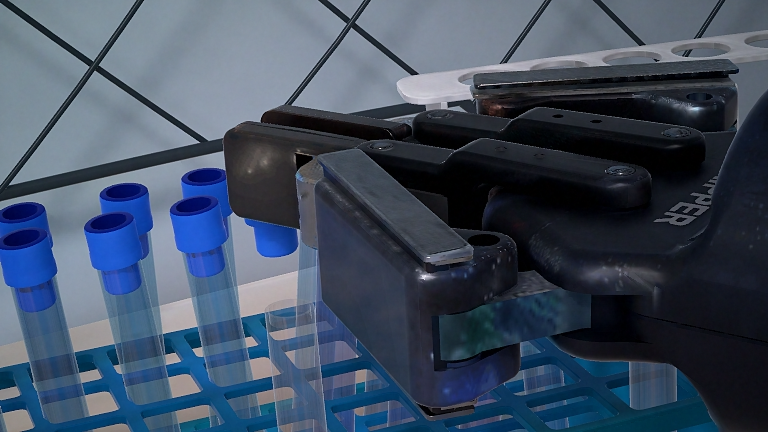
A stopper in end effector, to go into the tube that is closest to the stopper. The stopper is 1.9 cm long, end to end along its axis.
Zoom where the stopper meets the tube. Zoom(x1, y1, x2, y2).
zoom(220, 220, 360, 360)
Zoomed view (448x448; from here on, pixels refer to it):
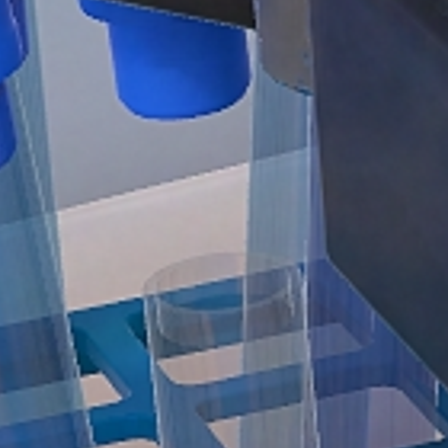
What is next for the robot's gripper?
Shift the stopper 0.0012 m to the right and 0.0057 m toward the viewer. Then slide it straight in.
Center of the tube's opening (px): (222, 283)
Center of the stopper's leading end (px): (186, 97)
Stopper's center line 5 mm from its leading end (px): (177, 34)
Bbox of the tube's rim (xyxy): [154, 256, 289, 310]
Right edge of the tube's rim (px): (290, 276)
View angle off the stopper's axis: 69 degrees
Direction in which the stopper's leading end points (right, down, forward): [0.11, 0.93, 0.34]
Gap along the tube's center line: 0.0126 m
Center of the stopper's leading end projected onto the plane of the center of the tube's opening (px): (202, 255)
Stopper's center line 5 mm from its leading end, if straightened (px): (179, 34)
